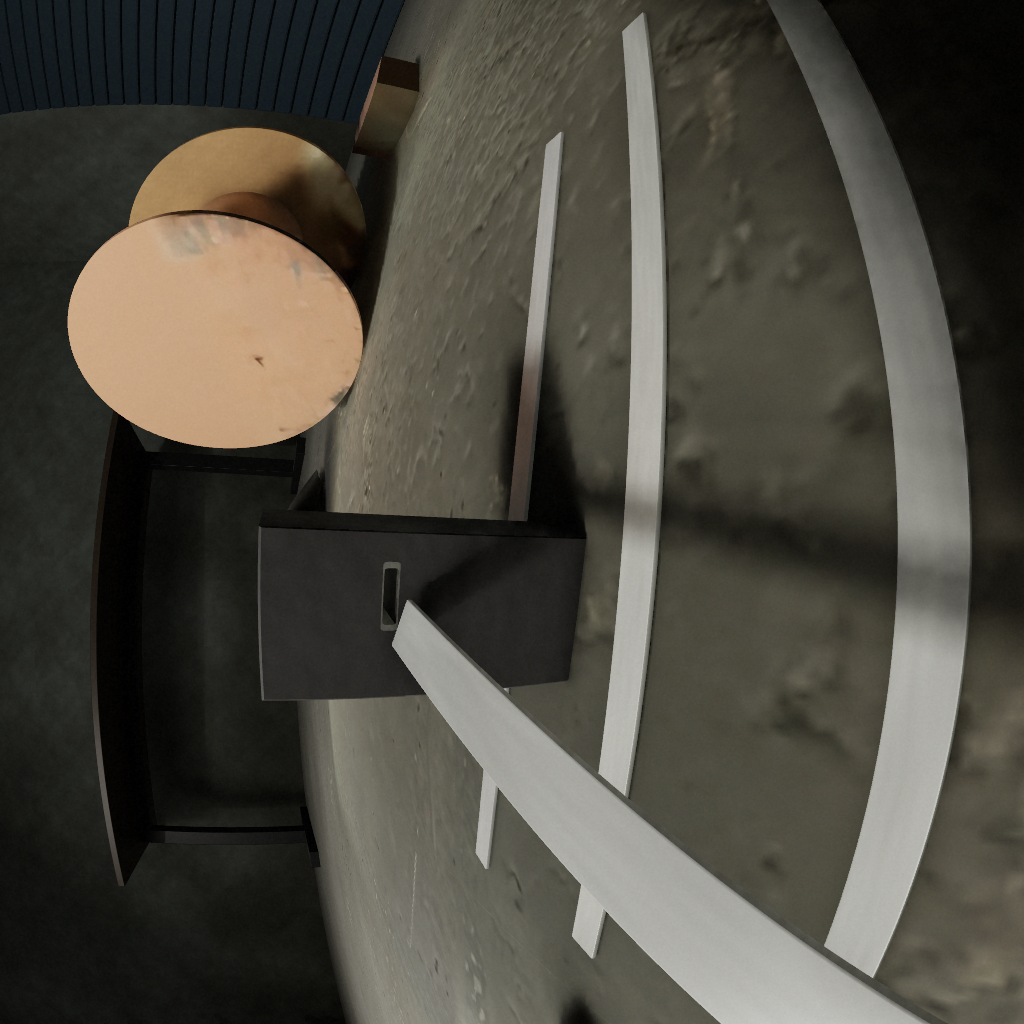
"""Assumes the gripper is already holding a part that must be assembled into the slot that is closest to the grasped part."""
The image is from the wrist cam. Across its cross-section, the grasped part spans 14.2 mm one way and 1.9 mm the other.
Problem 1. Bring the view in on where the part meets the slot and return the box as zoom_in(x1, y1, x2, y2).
zoom_in(350, 570, 510, 730)
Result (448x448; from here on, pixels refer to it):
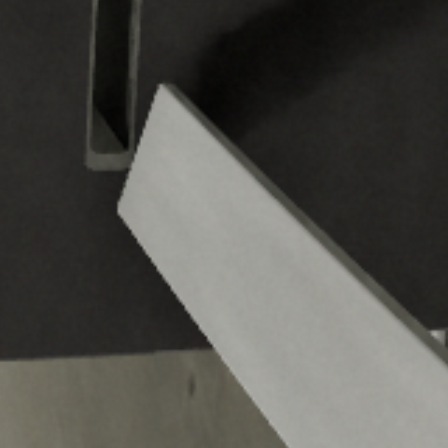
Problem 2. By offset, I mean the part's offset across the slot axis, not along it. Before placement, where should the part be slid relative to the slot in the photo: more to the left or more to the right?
It should be slid more to the left.
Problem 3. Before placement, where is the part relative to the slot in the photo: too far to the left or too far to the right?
It's too far to the right.
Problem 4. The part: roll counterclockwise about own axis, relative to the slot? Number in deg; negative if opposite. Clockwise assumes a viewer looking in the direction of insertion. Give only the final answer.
-16
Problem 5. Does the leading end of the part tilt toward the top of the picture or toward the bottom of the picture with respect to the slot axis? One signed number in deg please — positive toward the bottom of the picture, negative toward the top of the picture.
0
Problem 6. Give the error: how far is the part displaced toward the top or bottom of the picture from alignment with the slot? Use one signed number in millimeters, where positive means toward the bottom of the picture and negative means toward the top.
+7.4 mm
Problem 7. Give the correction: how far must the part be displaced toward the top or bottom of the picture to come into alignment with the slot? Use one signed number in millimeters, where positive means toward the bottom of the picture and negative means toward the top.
-7.4 mm
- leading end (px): [146, 149]
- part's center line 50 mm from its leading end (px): [339, 375]
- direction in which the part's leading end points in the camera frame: [-0.45, -0.13, 0.88]
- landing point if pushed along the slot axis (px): [141, 142]
